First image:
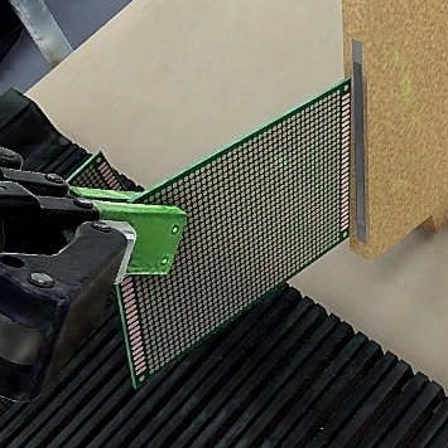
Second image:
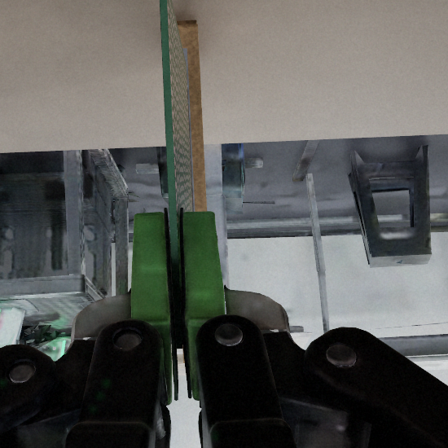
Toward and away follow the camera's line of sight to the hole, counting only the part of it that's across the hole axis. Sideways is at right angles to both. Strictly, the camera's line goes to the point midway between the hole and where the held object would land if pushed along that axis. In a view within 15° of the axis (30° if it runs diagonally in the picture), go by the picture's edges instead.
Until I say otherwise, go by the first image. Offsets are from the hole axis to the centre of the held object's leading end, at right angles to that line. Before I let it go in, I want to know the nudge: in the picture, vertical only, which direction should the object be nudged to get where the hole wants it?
Up

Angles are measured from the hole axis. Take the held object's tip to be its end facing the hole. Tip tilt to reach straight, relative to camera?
3° toward the camera.

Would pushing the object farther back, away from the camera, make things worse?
Yes
